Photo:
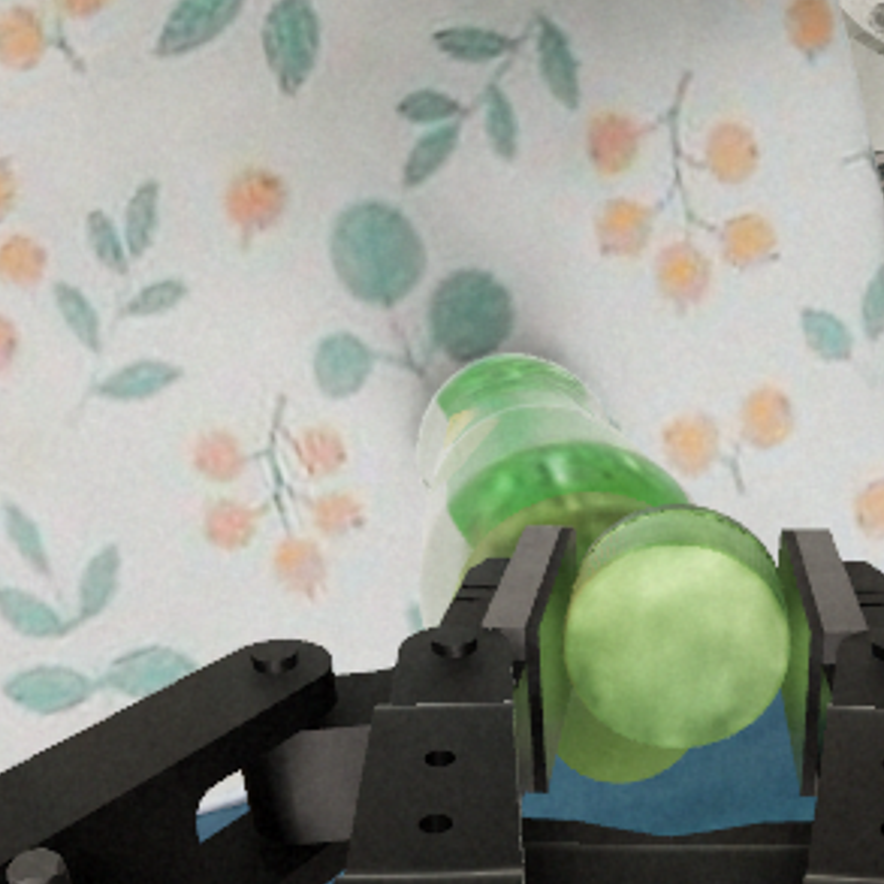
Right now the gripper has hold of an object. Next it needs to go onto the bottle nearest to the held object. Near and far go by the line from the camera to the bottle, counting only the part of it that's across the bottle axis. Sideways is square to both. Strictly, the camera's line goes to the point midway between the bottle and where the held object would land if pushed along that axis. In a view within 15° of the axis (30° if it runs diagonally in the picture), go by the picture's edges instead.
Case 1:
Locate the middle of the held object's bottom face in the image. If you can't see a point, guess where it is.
(678, 604)

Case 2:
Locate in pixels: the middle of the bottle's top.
(626, 714)

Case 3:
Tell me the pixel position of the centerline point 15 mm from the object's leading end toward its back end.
(676, 646)

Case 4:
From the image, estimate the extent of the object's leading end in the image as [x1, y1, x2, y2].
[572, 503, 783, 698]

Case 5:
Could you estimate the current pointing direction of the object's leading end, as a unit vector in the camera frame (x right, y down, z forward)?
[0.01, -0.15, 0.99]

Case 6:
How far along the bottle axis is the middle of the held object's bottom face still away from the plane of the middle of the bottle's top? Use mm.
10 mm

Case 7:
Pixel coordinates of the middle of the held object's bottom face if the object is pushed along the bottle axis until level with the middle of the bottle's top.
(663, 581)

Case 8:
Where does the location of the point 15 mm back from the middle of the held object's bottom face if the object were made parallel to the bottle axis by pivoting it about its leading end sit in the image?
(704, 645)

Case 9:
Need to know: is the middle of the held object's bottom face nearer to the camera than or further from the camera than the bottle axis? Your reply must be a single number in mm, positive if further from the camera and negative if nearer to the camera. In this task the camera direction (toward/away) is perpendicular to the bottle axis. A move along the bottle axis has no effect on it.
-18

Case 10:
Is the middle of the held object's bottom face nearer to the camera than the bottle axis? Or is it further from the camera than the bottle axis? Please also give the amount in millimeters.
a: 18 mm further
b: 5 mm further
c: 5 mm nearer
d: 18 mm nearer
d

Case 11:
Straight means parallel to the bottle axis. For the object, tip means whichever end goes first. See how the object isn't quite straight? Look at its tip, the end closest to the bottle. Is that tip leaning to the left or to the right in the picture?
Right

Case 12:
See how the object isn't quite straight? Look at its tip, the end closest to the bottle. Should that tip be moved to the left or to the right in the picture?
Left
